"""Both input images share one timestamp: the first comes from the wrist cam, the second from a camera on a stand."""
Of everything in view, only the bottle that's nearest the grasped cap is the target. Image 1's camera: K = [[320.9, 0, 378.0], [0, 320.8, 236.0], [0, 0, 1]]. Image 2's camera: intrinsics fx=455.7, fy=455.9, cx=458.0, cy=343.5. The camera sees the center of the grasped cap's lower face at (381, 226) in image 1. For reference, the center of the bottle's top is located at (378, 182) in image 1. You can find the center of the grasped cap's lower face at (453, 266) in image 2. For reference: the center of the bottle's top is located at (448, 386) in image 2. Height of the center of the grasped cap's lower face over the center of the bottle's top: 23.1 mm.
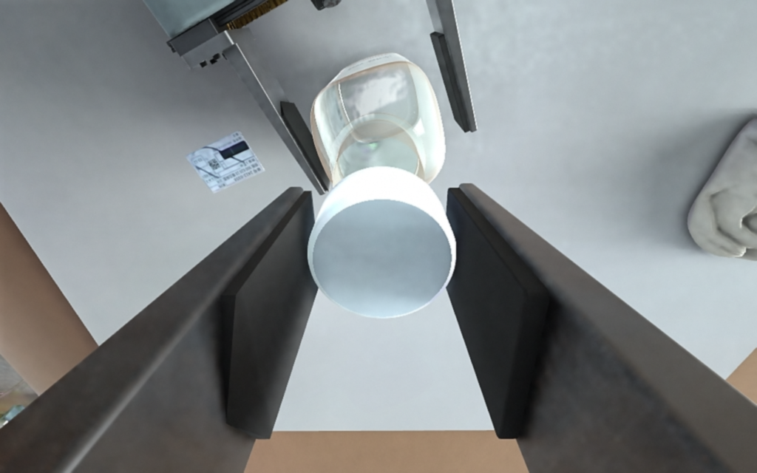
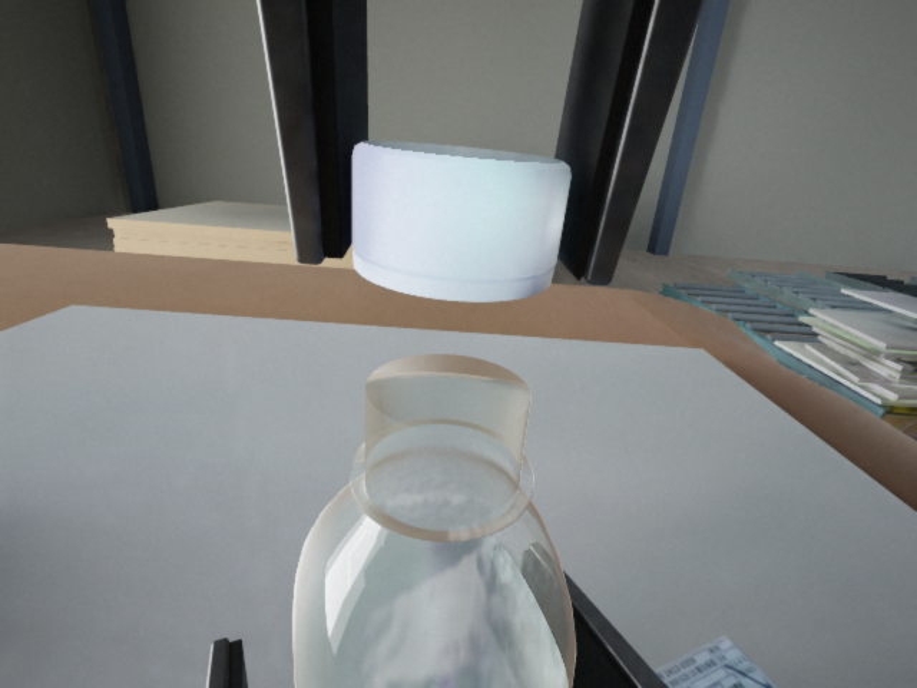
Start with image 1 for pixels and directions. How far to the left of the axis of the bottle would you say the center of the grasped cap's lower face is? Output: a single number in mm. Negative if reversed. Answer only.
-0.5
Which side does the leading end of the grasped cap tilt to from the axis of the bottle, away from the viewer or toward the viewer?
away
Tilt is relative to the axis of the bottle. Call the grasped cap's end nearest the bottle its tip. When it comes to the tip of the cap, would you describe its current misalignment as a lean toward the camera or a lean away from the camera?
Away
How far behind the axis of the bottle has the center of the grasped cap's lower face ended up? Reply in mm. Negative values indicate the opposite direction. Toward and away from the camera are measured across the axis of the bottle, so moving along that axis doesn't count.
+4.7
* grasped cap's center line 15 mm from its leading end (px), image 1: (381, 252)
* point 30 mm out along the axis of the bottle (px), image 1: (379, 224)
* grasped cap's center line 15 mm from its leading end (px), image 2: (460, 184)
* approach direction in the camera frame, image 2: [-0.07, 0.93, 0.37]
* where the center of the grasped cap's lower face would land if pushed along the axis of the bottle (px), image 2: (445, 375)
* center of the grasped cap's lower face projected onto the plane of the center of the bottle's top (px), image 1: (380, 194)
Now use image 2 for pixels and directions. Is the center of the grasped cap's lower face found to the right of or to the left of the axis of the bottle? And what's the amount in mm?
left, 0.8 mm
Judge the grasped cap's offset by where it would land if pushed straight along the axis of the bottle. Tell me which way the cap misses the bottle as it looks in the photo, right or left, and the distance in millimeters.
Left, 0.8 millimeters
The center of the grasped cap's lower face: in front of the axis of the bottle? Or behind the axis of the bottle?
behind
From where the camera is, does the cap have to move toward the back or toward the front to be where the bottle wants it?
front
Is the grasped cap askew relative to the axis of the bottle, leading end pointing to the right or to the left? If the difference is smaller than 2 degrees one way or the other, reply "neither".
neither
